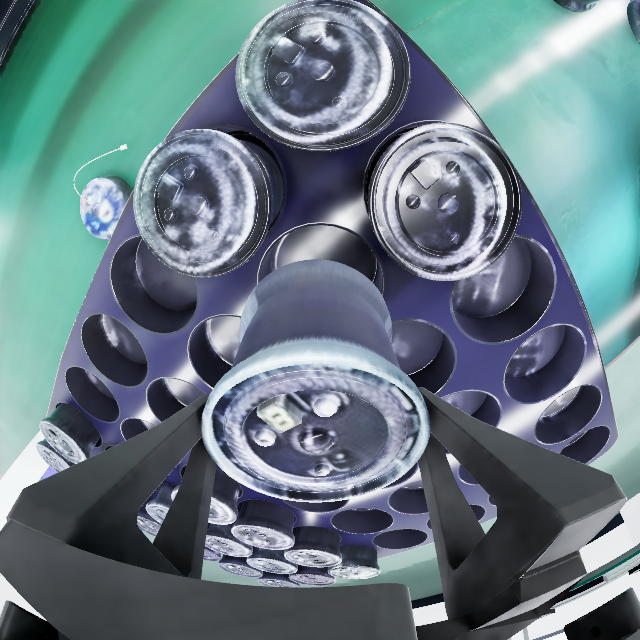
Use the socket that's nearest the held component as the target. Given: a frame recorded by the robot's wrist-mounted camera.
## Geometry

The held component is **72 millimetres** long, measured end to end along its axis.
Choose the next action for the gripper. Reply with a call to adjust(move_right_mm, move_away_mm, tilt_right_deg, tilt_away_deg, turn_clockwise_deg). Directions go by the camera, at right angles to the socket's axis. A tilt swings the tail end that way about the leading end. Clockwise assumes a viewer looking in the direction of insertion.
adjust(-1.7, -4.1, -5, 0, 0)
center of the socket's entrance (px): [320, 286]
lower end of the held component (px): [315, 327]
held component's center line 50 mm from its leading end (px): [315, 400]
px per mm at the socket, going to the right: 1.7
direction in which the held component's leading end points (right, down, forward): [-0.01, -0.50, 0.86]
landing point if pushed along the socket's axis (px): [322, 293]
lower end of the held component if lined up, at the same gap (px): [313, 319]
